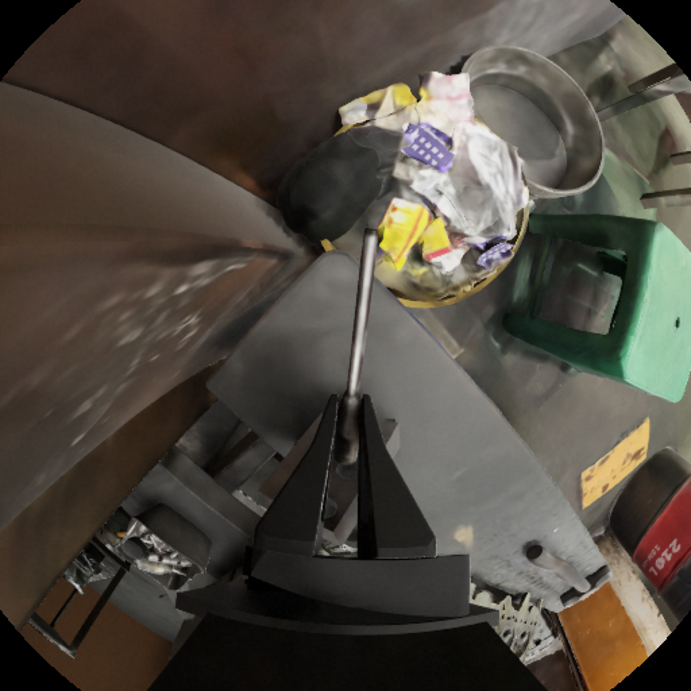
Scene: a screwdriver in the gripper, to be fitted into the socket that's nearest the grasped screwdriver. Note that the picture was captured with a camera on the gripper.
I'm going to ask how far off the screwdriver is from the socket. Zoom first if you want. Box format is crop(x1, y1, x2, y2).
crop(250, 360, 390, 500)
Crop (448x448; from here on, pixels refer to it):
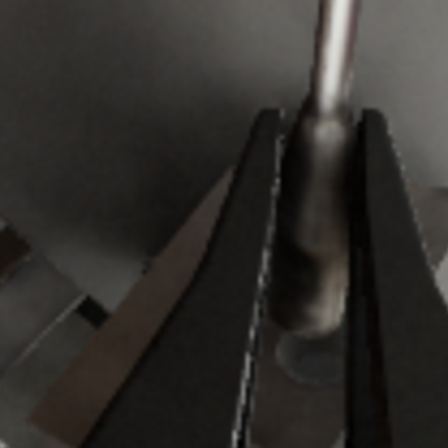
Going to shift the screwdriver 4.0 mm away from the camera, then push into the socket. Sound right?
Not yet. That move goes the wrong way. Swing the screwdriver's back end 14° left, pivoting on its leading end. Shift the screwdriver 4.0 mm toward the camera. Then slide it straight in.
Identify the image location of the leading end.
(301, 309)
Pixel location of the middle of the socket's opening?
(315, 353)
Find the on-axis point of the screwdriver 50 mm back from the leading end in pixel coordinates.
(330, 94)
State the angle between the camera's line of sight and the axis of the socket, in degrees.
34°
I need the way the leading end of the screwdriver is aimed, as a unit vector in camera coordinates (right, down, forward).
[-0.09, 0.86, 0.50]
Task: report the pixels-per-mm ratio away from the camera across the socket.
4.4
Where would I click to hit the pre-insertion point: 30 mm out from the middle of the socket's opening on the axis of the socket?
(288, 254)
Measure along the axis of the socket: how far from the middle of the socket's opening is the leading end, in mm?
9.1 mm
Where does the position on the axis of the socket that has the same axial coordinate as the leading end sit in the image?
(308, 326)
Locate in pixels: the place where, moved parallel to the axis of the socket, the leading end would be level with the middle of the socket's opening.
(309, 337)
